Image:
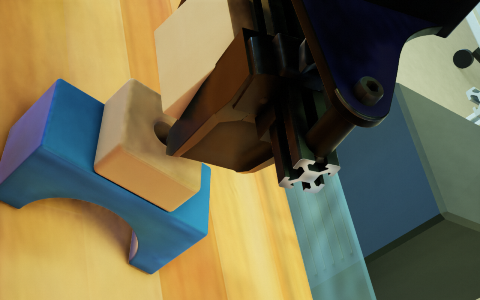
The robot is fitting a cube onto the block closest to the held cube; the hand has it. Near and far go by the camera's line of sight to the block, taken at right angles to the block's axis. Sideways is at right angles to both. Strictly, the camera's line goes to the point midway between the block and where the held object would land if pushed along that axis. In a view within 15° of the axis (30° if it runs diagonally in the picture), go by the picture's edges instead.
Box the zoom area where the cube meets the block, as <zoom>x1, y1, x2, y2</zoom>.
<zoom>10, 0, 280, 270</zoom>
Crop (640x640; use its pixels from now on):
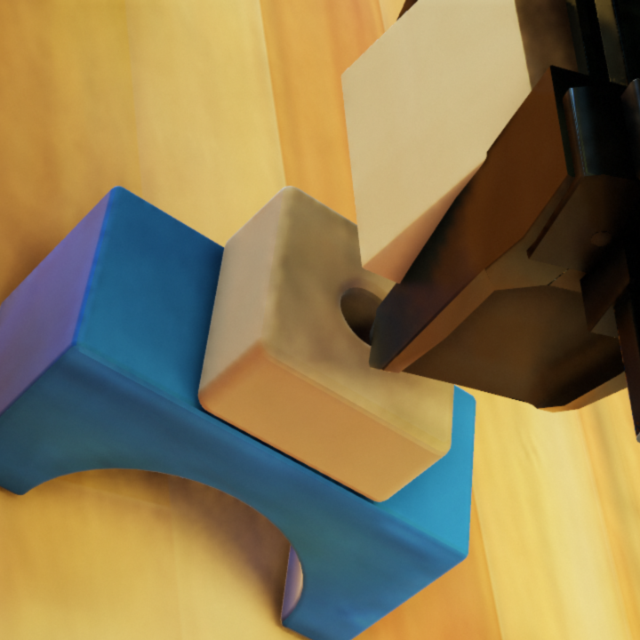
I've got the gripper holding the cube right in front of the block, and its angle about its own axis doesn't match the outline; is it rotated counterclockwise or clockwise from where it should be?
It's rotated 11° counterclockwise from where it should be.
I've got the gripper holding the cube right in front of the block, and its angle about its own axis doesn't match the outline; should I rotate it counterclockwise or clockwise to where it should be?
Rotate it 11° clockwise.
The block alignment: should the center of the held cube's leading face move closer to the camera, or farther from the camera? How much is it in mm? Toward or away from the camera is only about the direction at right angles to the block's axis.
Farther, 3 mm
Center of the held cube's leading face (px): [446, 213]
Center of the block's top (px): [369, 314]
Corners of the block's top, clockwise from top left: [286, 175], [463, 286], [455, 457], [260, 346]
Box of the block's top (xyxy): [260, 175, 463, 457]
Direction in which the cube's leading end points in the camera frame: [-0.67, 0.51, 0.54]
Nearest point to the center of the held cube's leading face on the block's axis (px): [473, 225]
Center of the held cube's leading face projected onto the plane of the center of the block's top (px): [342, 303]
